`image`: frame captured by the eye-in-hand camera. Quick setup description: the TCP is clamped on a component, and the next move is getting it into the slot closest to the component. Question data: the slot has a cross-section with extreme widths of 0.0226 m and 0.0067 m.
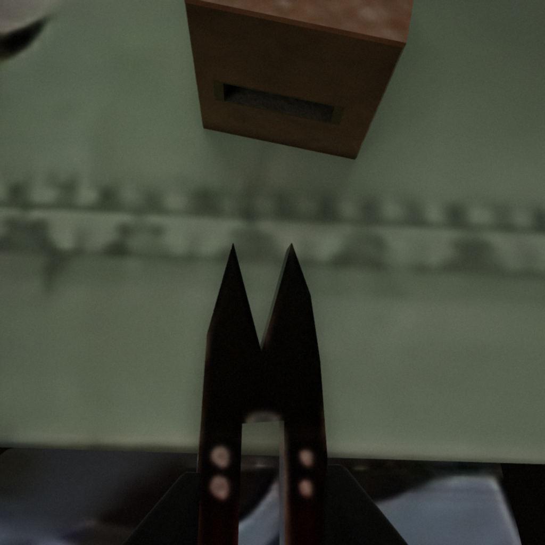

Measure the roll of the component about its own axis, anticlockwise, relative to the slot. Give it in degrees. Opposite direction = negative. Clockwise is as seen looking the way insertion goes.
-6
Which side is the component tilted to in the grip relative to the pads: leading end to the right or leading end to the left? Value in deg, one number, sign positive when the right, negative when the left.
-2
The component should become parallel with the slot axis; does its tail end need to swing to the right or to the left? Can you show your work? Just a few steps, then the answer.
Leading end at (261, 245)
50 mm back along its center line: (259, 521)
If it were straight, that would be at (202, 517)
The difference has a component of 56.4 px to the right
At about 5.73 px/mm, that's 56.4 / 5.73 = 9.8 mm
Its tail end leans asin(9.8 / 50) = 11° that way, so its leading end points to the left
=> left
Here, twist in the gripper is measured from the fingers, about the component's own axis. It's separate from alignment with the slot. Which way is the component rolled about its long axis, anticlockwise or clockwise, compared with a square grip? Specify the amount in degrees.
clockwise, 8°
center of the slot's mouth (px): (277, 103)
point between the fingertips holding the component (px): (261, 497)
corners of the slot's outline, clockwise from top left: (223, 83), (334, 106), (330, 122), (224, 100)
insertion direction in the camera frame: [0.20, -0.95, 0.23]
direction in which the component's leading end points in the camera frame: [0.00, -0.98, 0.20]
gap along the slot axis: 30.0 mm
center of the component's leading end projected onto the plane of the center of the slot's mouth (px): (291, 106)
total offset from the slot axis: 2.8 mm
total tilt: 11°
